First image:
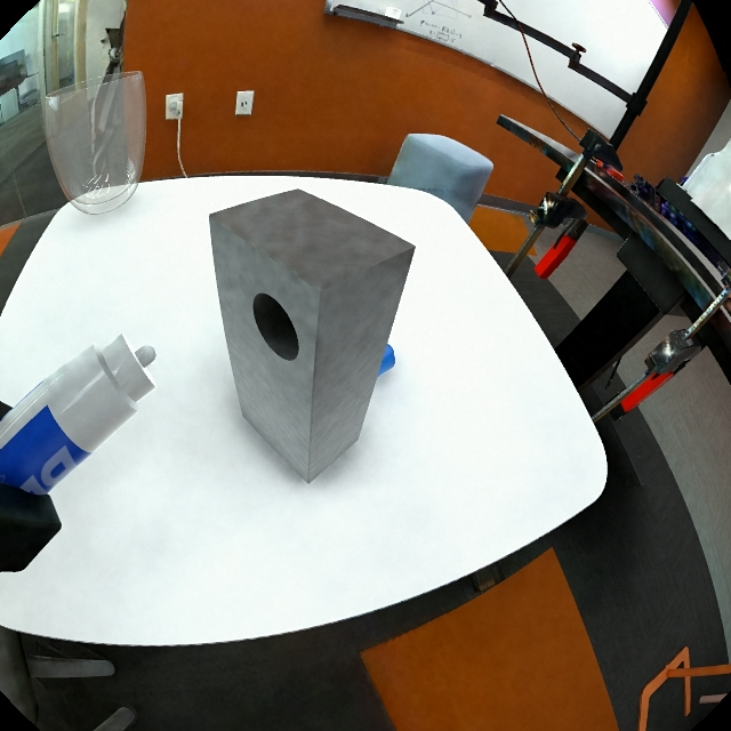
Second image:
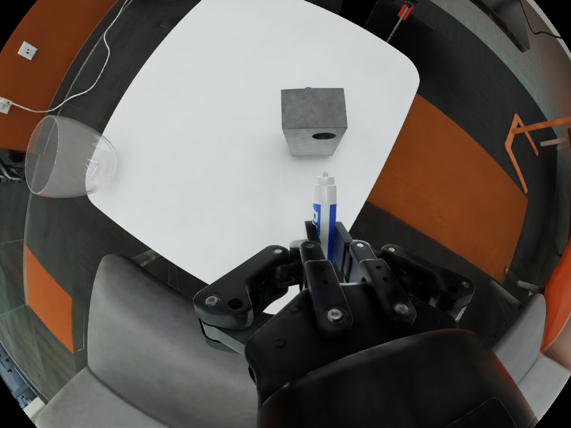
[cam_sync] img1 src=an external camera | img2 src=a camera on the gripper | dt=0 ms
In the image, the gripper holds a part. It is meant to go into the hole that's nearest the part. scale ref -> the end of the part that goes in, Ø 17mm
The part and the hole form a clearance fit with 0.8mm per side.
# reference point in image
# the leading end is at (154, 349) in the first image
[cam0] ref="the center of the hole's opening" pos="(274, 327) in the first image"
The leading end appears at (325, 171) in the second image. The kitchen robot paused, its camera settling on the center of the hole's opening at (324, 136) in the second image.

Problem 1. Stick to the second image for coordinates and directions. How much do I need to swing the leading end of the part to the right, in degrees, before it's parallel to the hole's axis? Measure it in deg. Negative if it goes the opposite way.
-3
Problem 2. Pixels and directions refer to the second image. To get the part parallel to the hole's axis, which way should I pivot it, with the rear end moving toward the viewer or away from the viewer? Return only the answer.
toward
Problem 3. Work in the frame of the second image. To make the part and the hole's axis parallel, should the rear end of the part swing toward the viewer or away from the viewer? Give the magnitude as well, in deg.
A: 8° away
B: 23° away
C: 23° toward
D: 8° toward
D
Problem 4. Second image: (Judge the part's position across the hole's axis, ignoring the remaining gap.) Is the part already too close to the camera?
Yes
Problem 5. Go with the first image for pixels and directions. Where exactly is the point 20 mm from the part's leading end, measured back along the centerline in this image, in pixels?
(76, 409)
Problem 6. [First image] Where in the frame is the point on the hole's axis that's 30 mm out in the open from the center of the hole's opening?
(168, 392)
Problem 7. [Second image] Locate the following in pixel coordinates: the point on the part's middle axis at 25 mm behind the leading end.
(324, 206)
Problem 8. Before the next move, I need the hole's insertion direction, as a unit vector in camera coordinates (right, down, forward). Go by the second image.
[-0.02, -1.00, -0.05]
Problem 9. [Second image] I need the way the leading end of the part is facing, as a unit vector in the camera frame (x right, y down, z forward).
[0.00, -0.98, -0.20]
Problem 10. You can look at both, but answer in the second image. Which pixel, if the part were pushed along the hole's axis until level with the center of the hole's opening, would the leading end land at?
(323, 131)
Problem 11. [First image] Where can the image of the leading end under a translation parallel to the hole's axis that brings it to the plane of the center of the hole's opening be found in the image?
(270, 287)
